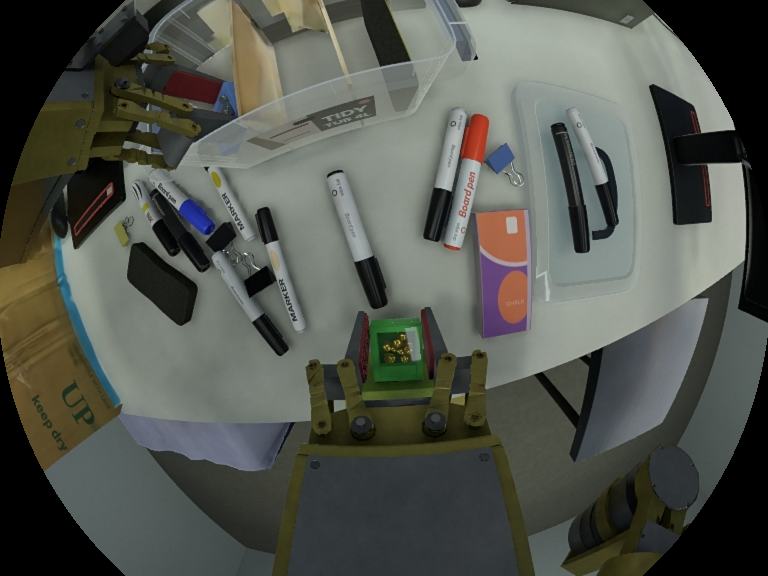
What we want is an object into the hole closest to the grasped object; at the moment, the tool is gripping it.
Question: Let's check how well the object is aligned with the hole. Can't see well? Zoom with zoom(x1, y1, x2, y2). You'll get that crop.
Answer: zoom(330, 300, 440, 410)
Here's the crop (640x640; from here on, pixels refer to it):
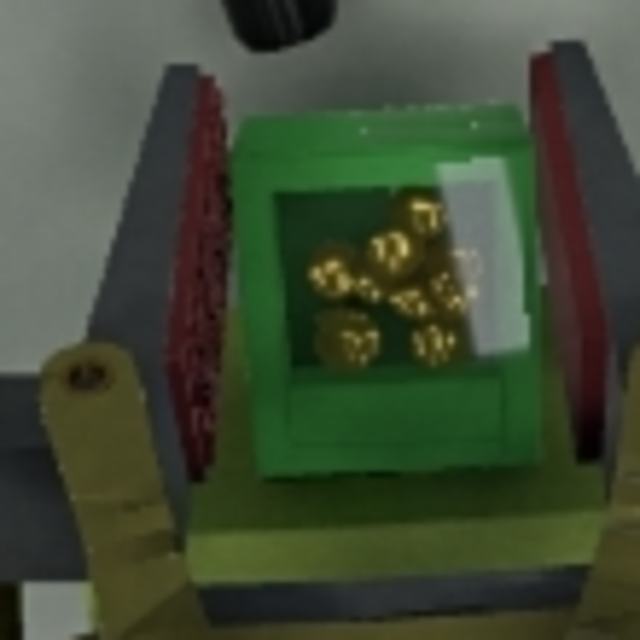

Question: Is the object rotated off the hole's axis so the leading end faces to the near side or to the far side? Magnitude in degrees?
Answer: 0 deg

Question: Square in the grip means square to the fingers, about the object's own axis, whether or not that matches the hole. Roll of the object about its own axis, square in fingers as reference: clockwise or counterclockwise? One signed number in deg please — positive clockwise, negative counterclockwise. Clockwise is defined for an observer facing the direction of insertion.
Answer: +1

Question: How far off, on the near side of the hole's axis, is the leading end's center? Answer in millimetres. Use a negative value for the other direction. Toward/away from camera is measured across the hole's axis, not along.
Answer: +2.3
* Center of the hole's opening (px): (399, 440)
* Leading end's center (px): (398, 444)
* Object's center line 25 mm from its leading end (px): (390, 306)
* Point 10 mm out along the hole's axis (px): (395, 387)
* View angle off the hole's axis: 56 deg
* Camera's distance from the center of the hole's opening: 24.8 cm
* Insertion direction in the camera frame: [0.09, 0.96, 0.25]
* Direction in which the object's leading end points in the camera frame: [0.07, 0.96, 0.26]
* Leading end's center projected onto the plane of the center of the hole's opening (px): (398, 448)
